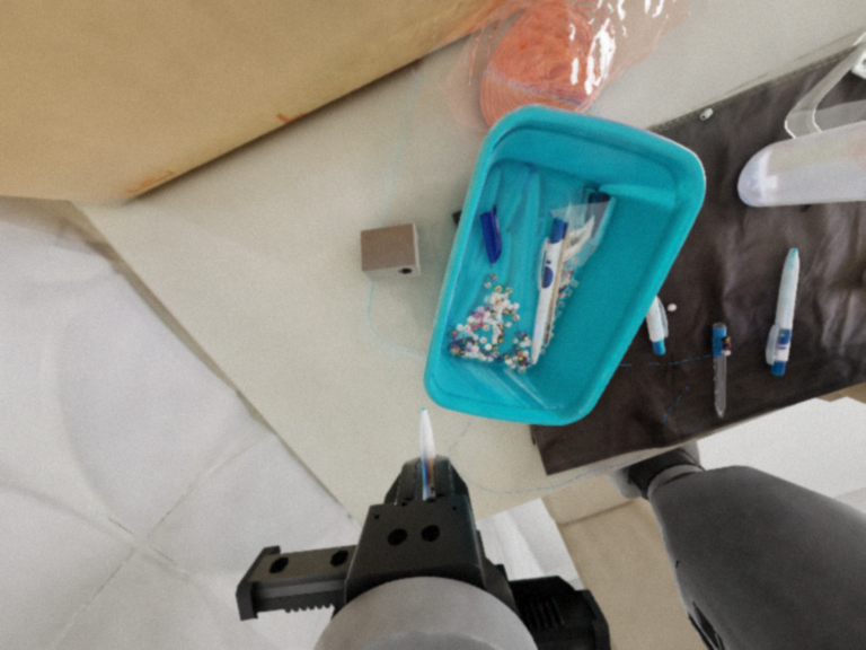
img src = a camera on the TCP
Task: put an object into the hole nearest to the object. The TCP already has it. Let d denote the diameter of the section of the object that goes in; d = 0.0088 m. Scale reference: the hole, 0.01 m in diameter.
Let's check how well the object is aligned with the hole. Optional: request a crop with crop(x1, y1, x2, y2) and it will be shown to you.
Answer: crop(330, 210, 590, 470)
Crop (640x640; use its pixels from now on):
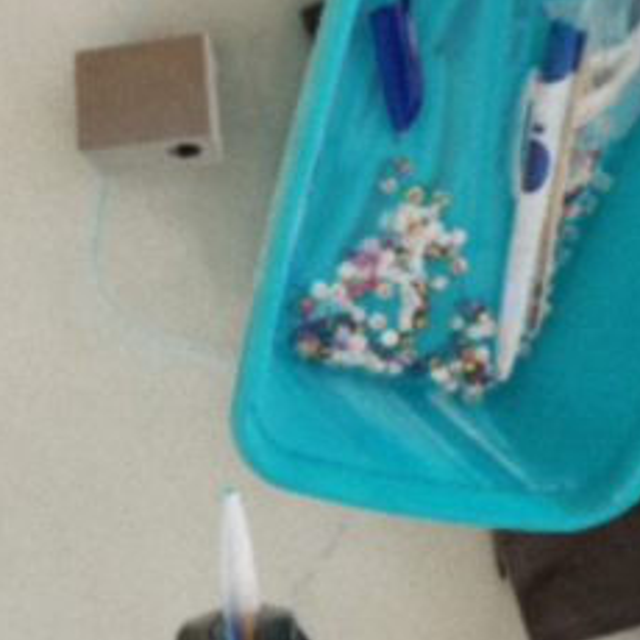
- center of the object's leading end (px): (230,489)
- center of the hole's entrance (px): (185,150)
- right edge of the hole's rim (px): (201,149)
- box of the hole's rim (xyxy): [168, 144, 201, 157]
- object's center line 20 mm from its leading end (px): (236,567)
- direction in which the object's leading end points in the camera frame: [-0.10, -0.91, 0.40]
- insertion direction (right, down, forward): [-0.09, -0.98, 0.20]
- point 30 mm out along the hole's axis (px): (192,246)
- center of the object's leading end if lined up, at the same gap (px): (209,494)
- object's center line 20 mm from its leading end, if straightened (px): (236,565)
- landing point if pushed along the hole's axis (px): (204,158)
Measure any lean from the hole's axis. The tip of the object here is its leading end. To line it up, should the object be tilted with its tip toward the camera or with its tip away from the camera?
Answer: Tilt it 12° with its tip toward the camera.
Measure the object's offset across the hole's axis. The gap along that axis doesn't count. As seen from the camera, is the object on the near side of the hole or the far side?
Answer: far
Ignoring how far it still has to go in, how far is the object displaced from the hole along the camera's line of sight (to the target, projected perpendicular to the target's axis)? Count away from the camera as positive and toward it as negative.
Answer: +6.3 mm
